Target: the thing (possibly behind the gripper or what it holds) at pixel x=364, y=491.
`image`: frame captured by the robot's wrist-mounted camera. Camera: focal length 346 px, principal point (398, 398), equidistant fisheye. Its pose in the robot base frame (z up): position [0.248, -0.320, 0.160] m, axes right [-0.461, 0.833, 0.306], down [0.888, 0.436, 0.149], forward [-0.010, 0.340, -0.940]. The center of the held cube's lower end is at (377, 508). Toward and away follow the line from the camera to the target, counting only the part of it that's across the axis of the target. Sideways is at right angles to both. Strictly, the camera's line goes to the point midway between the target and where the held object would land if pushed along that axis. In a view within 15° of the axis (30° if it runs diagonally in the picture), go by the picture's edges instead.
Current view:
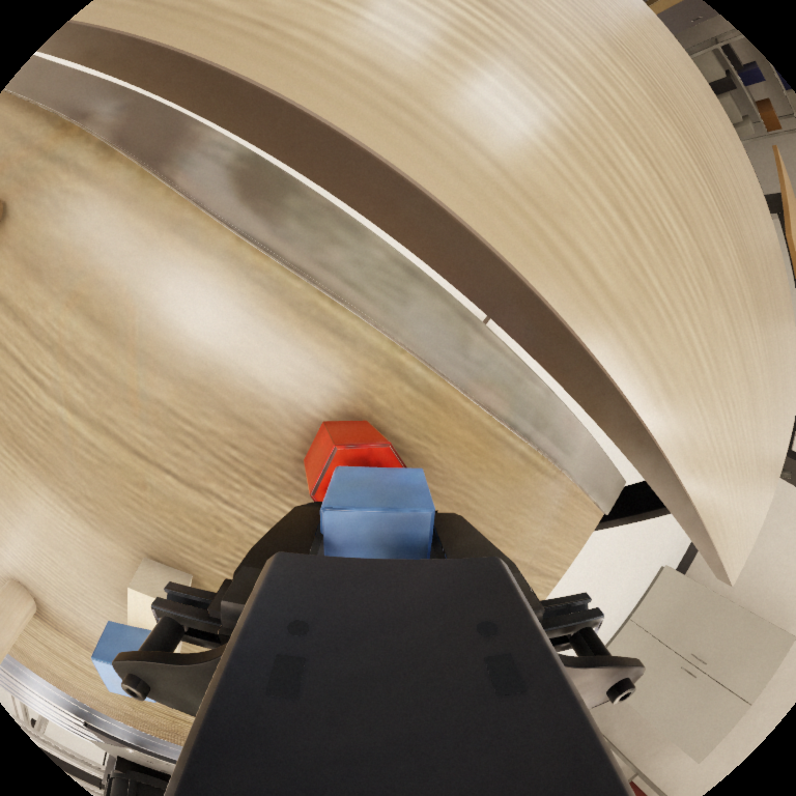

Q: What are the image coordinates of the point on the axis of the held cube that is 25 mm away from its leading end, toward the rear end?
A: (377, 550)
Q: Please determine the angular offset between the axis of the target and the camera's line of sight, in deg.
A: 27 deg
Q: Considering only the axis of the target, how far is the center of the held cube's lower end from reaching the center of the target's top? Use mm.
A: 18.3 mm
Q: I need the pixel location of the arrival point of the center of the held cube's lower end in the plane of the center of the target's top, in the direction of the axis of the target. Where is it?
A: (365, 487)
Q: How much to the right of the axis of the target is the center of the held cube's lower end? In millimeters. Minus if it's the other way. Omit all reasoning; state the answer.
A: 0.8
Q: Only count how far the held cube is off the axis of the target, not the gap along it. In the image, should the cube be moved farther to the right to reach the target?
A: No
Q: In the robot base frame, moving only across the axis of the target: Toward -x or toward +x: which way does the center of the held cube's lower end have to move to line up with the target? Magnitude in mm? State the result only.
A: +x, 1.5 mm
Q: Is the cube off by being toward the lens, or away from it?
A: Toward the lens, 1.5 mm.
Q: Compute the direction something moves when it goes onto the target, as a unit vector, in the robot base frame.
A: [0.00, 0.00, -1.00]
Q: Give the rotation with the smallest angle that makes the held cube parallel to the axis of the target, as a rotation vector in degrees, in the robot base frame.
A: [-13, -7, 0]
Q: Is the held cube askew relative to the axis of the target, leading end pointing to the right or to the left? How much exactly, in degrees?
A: Right, 13 deg
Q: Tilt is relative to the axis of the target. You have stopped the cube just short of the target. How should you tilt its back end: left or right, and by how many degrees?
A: Right, 13°
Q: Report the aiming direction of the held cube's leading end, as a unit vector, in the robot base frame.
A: [-0.12, 0.22, -0.97]
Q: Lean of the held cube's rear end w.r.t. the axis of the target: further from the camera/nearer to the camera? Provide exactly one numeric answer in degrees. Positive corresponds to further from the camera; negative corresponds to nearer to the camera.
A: -6
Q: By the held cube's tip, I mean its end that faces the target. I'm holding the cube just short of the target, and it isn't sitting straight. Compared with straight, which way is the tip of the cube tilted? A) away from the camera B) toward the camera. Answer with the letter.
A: A
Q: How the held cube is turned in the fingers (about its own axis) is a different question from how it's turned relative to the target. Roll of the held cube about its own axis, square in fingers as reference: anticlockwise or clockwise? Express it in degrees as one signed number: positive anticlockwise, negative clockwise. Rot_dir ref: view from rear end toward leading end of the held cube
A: 0
